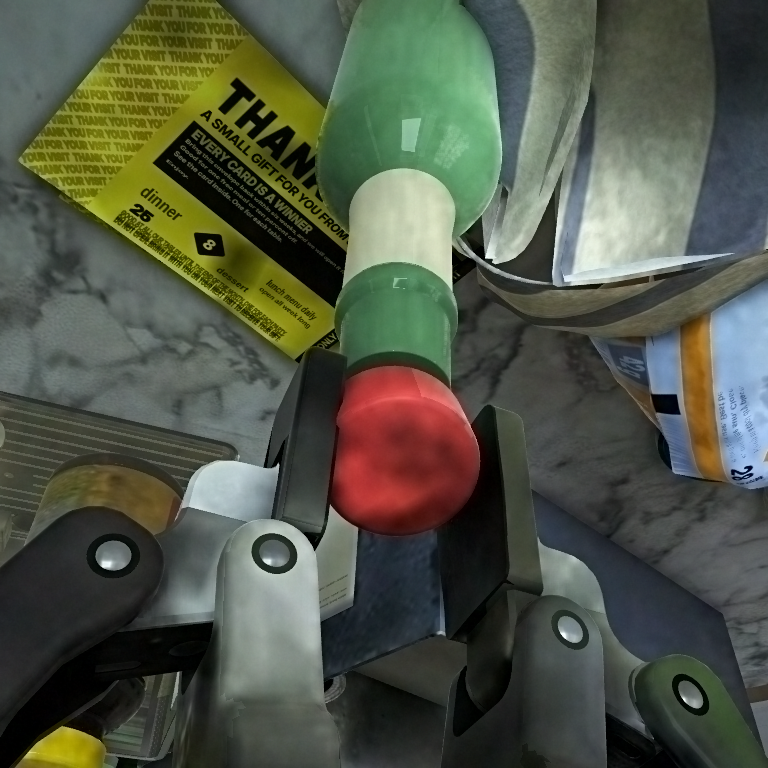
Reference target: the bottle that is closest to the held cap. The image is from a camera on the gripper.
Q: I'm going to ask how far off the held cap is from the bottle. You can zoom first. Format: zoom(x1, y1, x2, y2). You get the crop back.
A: zoom(290, 300, 540, 550)
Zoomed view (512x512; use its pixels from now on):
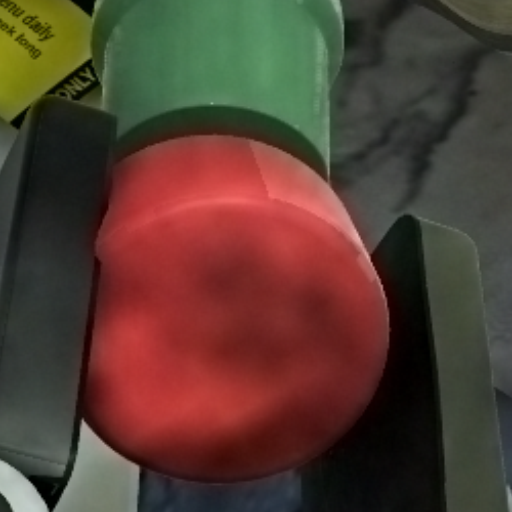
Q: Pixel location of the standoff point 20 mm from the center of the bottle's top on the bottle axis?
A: (211, 371)
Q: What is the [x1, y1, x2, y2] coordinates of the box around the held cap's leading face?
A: [53, 133, 360, 409]
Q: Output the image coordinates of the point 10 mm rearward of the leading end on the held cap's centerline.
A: (221, 331)
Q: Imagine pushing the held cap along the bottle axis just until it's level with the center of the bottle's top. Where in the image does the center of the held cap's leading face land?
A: (209, 187)
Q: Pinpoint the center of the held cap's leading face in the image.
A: (208, 276)
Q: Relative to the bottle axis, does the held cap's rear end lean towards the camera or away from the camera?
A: Towards
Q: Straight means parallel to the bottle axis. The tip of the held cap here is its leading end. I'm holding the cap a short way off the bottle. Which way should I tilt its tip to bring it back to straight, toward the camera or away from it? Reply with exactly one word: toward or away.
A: toward
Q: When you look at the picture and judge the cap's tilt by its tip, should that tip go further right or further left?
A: The tip should go further right.
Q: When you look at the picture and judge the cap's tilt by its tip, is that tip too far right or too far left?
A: The tip is too far left.
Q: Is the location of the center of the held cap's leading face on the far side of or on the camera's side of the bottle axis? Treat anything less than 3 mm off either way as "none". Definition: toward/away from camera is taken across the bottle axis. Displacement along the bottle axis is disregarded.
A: none
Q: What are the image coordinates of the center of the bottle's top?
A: (213, 189)
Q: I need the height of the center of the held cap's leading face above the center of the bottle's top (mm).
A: 10.3
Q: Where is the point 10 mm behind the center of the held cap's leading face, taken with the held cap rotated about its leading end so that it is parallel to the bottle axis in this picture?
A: (207, 372)
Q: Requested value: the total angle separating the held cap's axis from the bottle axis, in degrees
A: 25.3
